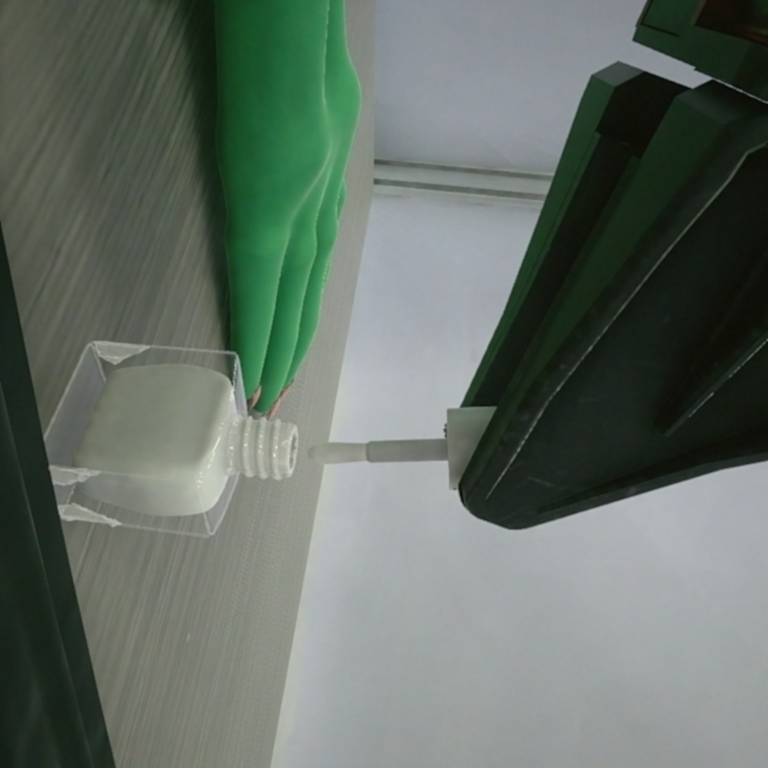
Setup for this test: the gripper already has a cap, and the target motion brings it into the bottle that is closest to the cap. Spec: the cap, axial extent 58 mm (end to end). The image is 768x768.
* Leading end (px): (308, 453)
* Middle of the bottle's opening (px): (293, 451)
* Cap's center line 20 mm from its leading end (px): (411, 450)
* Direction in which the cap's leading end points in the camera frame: [-1.00, 0.04, 0.07]
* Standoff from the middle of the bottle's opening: 3 mm
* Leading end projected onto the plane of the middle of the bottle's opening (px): (293, 452)
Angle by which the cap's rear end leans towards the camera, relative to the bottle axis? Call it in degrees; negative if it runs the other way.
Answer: 2
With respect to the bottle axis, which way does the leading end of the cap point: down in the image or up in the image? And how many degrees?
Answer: 8 deg down
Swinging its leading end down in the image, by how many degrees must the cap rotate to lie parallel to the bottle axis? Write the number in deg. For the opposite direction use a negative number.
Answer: -8
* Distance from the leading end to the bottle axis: 0 mm
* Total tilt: 8 deg
